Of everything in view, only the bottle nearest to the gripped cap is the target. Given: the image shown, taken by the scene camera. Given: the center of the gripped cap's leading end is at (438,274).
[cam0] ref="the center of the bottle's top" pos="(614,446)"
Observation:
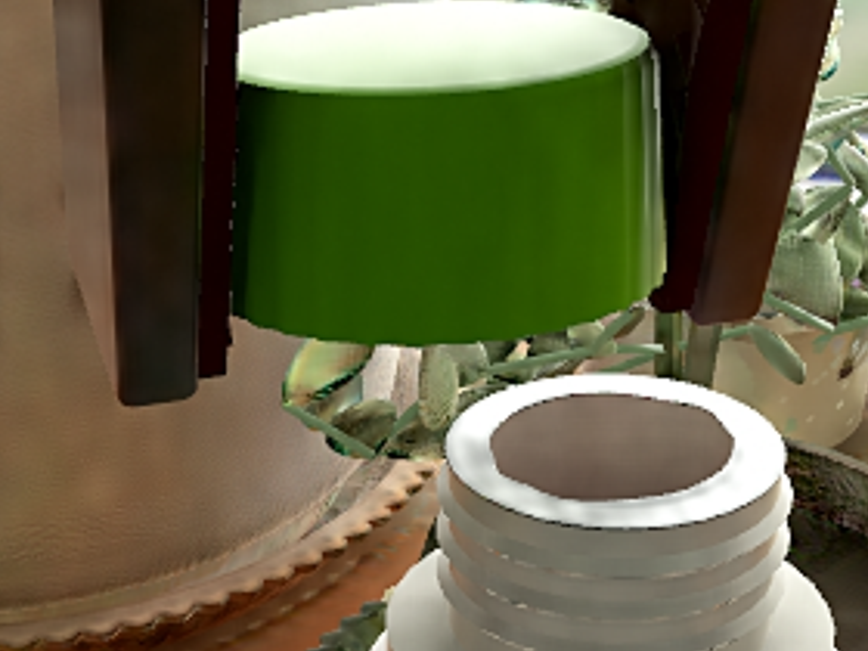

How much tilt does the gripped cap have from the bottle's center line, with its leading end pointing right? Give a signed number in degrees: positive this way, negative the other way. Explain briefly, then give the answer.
Leading end at (438,274)
10 mm back along its center line: (432,133)
If it were straight, that would be at (437,137)
The difference has a component of 6.4 px left
At about 14.72 px/mm, that's 6.4 / 14.72 = 0.4 mm
Its tail end leans asin(0.4 / 10) = 2° that way, so its leading end points right
Answer: +2
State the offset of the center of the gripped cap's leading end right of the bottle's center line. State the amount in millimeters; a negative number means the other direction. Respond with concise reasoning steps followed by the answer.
Leading end at (438,274), bottle at (614,446)
Gap along the axis ≈ 15.7 mm
Pushed straight on, it lands at (439,474)
Its miss has a component of 175.0 px left
Scale that way ≈ 13.66 px/mm
Offset = 175.0 / 13.66 = 12.8 mm
Answer: -12.8
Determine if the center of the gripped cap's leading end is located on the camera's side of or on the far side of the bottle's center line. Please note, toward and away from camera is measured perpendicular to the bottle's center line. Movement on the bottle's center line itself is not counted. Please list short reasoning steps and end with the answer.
Leading end at (438,274), bottle at (614,446)
Gap along the axis ≈ 15.7 mm
Pushed straight on, it lands at (439,474)
Its miss has a component of 30.9 px towards the camera
Scale that way ≈ 6.26 px/mm
Offset = 30.9 / 6.26 = 4.9 mm
Answer: Camera's side
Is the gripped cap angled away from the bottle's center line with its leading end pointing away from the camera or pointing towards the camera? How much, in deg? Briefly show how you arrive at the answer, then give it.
Leading end at (438,274)
10 mm back along its center line: (432,133)
If it were straight, that would be at (437,137)
The difference has a component of 5.3 px away from the camera
At about 5.02 px/mm, that's 5.3 / 5.02 = 1.1 mm
Its tail end leans asin(1.1 / 10) = 6° that way, so its leading end points towards the camera
Answer: Towards, 6°
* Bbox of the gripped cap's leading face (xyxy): [212, 213, 663, 346]
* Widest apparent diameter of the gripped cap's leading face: 452 px
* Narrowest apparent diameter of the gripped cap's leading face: 131 px
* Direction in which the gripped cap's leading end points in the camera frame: [0.04, 0.94, 0.35]
